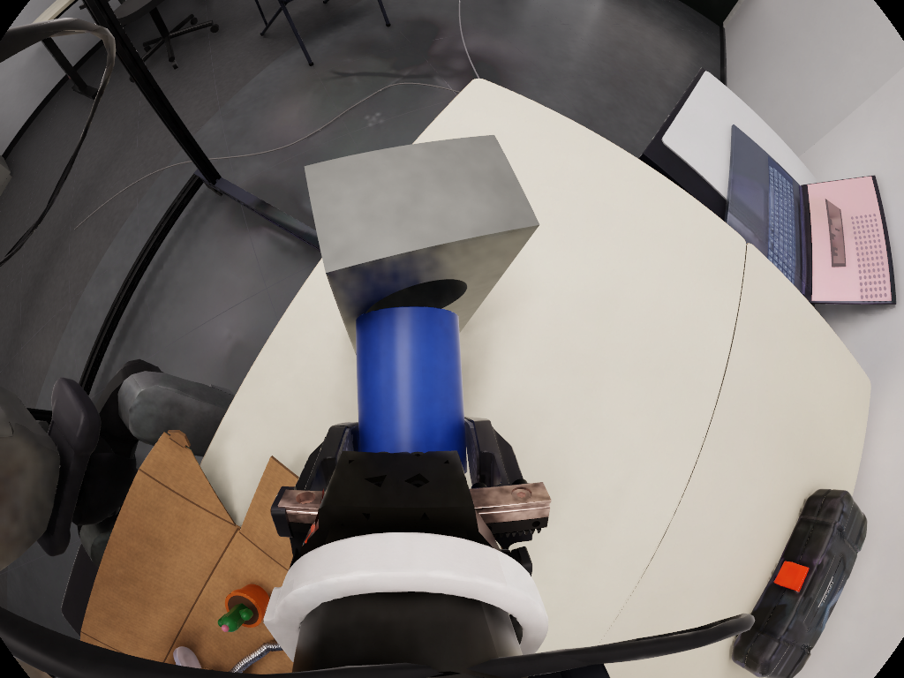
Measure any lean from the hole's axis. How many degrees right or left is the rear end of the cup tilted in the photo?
15° left.
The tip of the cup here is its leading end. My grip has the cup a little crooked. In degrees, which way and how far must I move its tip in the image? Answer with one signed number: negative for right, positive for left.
15°
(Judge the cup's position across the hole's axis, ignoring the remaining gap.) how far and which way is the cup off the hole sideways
6.8 mm left
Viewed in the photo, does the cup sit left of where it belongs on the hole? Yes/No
Yes
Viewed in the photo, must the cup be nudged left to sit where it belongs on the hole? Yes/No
No
